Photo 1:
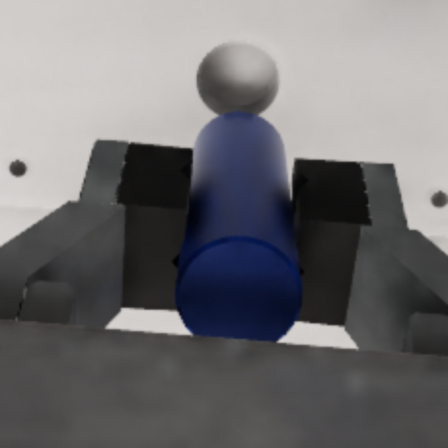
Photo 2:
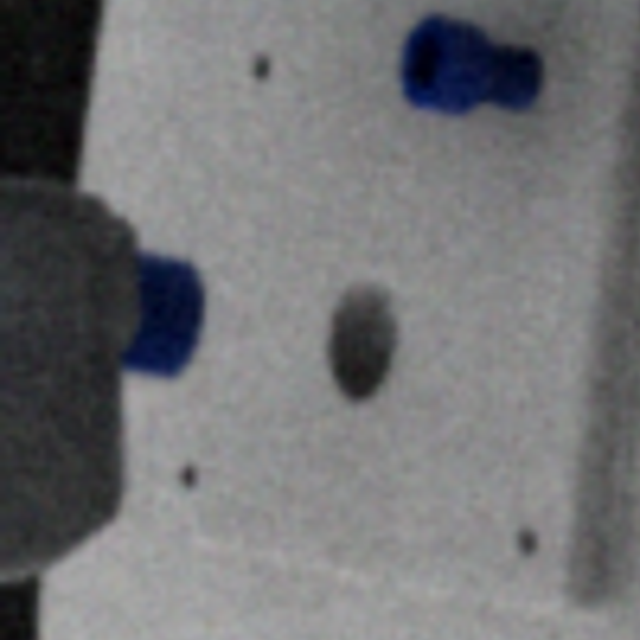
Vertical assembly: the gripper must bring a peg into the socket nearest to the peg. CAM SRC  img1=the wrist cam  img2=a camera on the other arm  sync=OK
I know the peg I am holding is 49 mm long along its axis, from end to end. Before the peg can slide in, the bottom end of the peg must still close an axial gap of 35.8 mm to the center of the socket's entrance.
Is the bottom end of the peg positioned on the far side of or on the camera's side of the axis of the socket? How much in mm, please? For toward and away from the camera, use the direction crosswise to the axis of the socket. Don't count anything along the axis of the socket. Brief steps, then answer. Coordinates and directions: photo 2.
Photo 2: leading end at (176, 319), socket at (361, 338)
Photo 1: leading end at (238, 155), socket at (238, 80)
Let g be the gap along the axis, d the offset away from photo 2's camera, and s the offset downward in photo 2
s ≈ 0.2 mm
In photo 2 it looks 28.6 mm out along the axis: 0.8 g + 0.61 d = 28.6
In photo 1 it looks -0.3 mm across the axis (right is positive): -1.0 d - 0.1 s = -0.3
Solving: g = 35.5 mm, d = 0.3 mm
Answer: 0.3 mm to the far side

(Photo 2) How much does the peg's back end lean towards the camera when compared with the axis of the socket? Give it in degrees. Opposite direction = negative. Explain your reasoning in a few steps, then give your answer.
If it were straight, the peg would be seen about 56° from end-on
It's seen about 57° from end-on
Its back end leans 57 - 56 = 1° away from the camera, so its leading end points towards the camera
Answer: -1

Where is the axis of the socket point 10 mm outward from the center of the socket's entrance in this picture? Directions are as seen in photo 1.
(238, 98)

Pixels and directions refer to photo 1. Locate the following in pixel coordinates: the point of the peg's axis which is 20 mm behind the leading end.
(238, 202)

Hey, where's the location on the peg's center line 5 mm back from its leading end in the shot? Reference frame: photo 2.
(149, 314)

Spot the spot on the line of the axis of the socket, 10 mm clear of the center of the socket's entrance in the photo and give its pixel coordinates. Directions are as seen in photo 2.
(311, 333)

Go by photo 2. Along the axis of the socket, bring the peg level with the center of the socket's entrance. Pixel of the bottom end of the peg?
(360, 339)

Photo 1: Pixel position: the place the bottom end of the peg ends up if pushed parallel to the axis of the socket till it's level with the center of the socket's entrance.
(236, 81)
